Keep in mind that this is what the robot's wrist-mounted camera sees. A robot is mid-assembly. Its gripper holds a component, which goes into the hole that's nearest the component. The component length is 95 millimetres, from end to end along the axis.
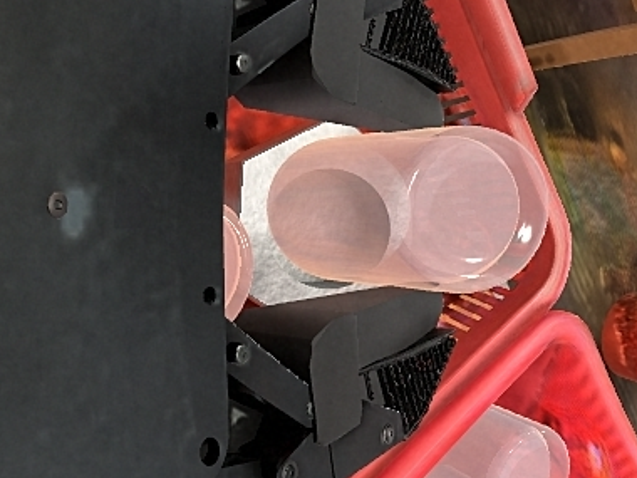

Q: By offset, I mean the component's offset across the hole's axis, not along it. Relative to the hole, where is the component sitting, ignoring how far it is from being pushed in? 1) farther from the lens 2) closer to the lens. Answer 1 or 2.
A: 2
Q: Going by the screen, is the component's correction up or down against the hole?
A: The correction is down on the screen.
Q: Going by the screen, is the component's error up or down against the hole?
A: The error is up on the screen.
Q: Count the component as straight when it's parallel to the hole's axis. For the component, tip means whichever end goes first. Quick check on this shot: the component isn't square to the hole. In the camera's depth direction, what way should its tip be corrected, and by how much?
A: Toward the camera, 2°
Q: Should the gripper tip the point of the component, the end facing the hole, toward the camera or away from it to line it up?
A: Toward the camera
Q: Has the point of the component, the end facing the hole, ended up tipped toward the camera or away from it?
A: Away from it
